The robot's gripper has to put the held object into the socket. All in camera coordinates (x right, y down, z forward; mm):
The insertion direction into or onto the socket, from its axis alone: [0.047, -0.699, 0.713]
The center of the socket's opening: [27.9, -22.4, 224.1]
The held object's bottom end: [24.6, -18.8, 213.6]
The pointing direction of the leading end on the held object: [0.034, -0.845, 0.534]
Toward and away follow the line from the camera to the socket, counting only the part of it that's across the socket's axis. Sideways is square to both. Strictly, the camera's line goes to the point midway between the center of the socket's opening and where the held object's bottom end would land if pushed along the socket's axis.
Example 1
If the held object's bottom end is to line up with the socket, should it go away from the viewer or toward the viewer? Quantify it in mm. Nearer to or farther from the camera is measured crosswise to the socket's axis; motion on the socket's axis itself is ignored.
5 mm away

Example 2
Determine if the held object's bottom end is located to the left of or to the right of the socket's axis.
left

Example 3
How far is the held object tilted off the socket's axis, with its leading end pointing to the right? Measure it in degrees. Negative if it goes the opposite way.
1

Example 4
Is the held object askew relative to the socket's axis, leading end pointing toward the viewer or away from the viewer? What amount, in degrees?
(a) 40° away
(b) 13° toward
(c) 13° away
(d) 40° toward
b
